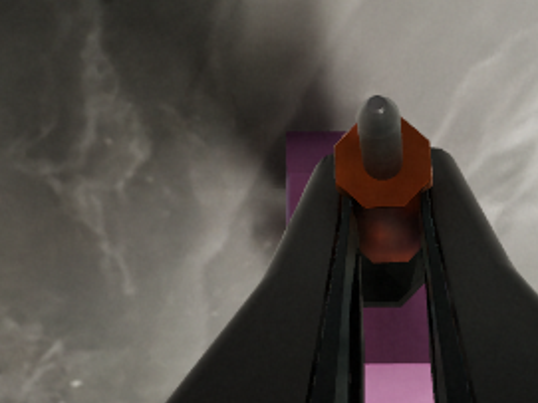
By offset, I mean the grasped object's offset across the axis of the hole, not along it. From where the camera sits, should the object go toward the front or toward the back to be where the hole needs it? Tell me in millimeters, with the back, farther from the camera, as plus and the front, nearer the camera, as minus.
+2.4 mm
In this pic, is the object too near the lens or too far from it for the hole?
Too near
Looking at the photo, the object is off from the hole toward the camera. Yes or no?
Yes
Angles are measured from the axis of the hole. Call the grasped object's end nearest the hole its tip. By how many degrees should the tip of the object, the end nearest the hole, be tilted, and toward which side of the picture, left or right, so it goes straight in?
5° to the left
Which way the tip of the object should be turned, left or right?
It should be turned to the left.
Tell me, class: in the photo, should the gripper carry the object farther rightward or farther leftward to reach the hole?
It should carry it farther leftward.
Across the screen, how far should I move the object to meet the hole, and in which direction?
0.6 mm to the left
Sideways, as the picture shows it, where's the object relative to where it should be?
Too far right
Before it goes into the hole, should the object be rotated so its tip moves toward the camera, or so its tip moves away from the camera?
It should be rotated so its tip moves toward the camera.
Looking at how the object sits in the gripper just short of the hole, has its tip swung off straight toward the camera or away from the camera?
Its tip has swung 8° away from the camera.
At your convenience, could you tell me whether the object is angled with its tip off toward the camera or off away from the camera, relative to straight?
Away
